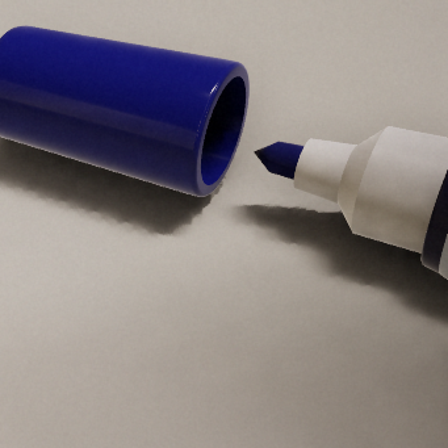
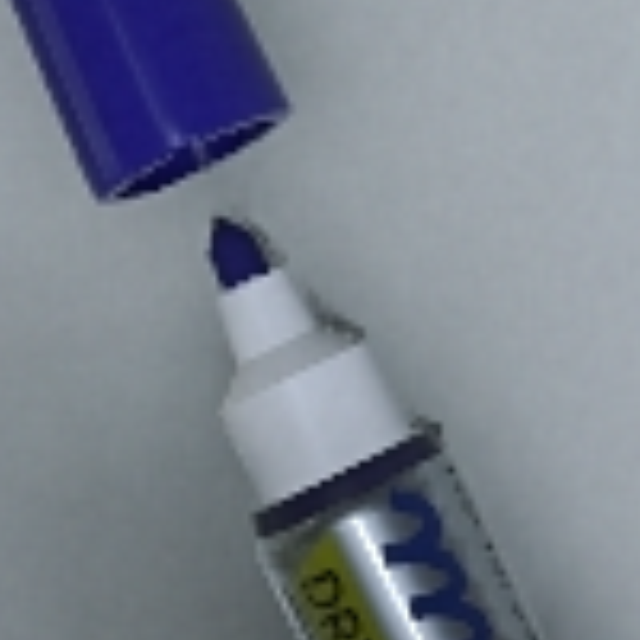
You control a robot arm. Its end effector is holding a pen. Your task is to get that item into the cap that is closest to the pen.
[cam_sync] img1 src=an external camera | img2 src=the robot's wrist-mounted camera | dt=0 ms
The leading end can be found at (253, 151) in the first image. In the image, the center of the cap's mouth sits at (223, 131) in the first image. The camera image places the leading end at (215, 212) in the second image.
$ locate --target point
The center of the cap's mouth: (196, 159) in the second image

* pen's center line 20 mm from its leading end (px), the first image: (403, 188)
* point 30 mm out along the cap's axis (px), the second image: (346, 469)
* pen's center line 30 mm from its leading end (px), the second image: (363, 520)
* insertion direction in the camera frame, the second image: [-0.44, -0.90, -0.03]
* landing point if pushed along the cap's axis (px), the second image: (192, 163)
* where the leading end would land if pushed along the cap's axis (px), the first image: (220, 143)

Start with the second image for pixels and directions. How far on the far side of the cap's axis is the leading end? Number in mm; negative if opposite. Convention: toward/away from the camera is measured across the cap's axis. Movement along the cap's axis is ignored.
+1.6

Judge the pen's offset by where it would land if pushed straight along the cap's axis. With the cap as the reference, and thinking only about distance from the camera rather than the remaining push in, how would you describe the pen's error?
Further from the camera than the target

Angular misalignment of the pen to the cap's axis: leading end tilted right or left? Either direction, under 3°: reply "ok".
ok
